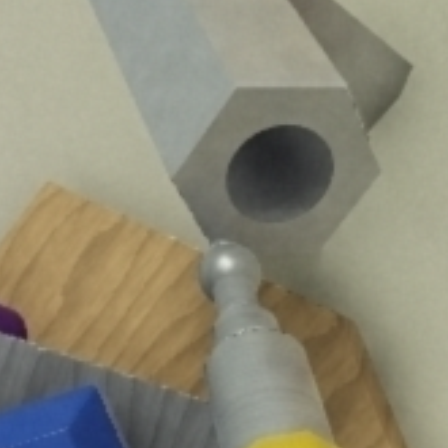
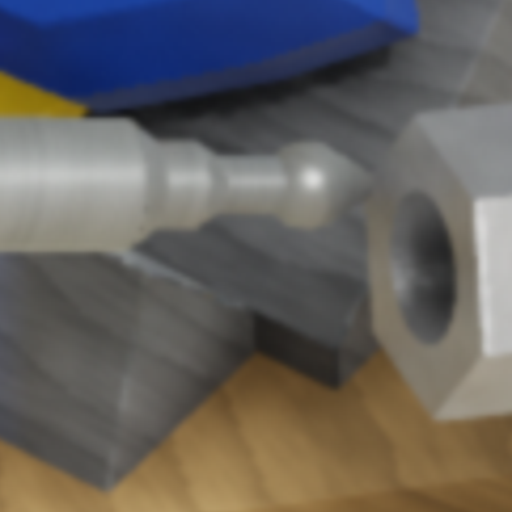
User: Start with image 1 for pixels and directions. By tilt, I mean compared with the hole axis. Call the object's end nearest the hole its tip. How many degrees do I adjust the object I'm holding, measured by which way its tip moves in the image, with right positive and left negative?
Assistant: -6°
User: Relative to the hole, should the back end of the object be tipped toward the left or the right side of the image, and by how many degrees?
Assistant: Toward the right side, 6 degrees
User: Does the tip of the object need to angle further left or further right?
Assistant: Further left
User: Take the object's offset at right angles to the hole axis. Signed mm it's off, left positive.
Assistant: 8.0 mm
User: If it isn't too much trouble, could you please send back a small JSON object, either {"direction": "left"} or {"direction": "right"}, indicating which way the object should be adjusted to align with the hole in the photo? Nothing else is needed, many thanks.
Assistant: {"direction": "right"}
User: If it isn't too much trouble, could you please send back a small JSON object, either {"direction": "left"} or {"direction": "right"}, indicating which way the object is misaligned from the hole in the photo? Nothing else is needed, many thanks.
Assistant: {"direction": "left"}
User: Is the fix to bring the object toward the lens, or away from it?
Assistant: Toward the lens, 3.9 mm.
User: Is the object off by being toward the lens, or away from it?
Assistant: Away from the lens, 3.9 mm.
